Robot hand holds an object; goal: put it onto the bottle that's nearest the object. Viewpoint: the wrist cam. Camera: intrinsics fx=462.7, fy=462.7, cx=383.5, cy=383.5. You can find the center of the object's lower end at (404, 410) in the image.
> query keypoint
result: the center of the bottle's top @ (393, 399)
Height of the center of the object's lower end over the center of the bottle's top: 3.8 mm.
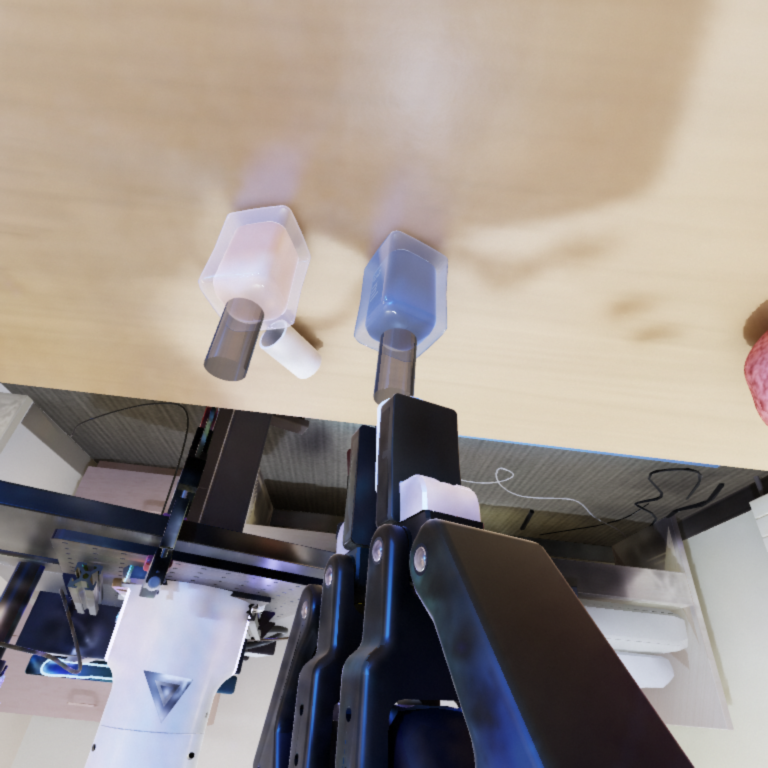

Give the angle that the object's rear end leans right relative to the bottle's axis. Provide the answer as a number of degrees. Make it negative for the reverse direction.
3

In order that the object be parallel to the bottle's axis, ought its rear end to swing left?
yes

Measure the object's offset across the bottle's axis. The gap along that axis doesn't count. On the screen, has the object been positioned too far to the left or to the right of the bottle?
It has been positioned too far to the right.

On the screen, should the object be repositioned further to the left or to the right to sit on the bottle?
It should be repositioned further to the left.

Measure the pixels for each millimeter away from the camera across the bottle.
1.7

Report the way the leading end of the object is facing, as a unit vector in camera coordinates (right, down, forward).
[0.03, -0.82, 0.57]

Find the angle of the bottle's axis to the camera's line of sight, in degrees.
57°

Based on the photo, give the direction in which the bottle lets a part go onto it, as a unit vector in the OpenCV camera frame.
[0.09, -0.82, 0.56]

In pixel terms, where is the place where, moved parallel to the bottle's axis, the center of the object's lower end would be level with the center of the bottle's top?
(404, 400)
